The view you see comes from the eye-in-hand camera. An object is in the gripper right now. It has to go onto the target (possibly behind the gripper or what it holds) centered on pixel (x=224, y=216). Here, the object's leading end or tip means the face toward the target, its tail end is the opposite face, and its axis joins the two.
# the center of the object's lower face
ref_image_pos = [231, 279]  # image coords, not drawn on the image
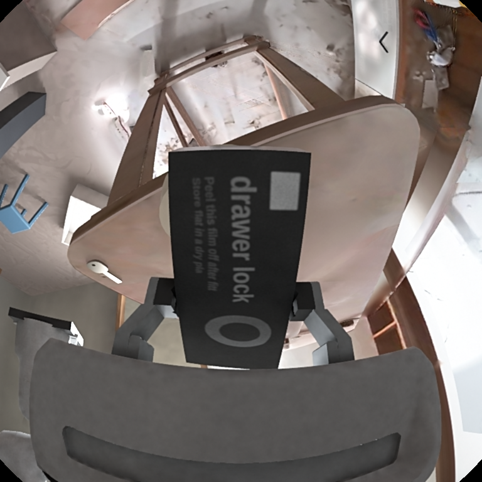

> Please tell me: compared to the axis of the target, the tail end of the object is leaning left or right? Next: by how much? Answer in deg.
Left, 6°
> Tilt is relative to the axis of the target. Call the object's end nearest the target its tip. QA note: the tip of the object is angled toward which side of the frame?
Right
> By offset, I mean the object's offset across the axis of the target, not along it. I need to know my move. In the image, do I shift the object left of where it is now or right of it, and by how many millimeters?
Right of it, 1.4 mm
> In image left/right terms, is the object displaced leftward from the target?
Yes
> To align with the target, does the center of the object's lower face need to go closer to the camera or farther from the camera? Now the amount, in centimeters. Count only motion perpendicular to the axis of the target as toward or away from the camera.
Farther, 0.09 cm
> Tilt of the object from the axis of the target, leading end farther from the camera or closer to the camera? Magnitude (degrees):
Farther, 26°
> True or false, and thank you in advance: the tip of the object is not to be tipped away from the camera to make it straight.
True
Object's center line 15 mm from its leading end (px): [230, 296]
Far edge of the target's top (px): [229, 252]
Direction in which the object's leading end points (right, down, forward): [-0.01, -0.47, 0.88]
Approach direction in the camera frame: [-0.15, -0.80, 0.58]
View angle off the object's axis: 38°
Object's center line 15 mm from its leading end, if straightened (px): [235, 303]
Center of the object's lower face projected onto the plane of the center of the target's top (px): [222, 216]
